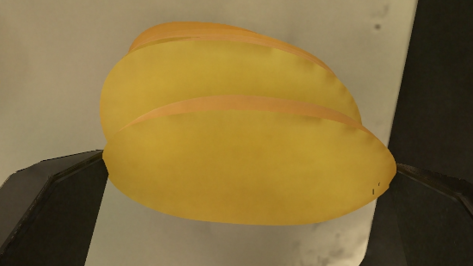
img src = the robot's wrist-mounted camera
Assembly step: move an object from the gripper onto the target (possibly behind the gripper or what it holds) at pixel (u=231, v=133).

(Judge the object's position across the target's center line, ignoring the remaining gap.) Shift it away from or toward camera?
Away
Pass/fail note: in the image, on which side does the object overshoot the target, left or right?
Right
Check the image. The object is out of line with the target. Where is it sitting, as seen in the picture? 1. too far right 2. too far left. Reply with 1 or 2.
1
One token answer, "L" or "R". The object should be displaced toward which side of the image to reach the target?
L
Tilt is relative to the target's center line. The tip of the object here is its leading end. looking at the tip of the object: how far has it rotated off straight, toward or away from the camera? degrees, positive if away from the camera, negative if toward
-25°
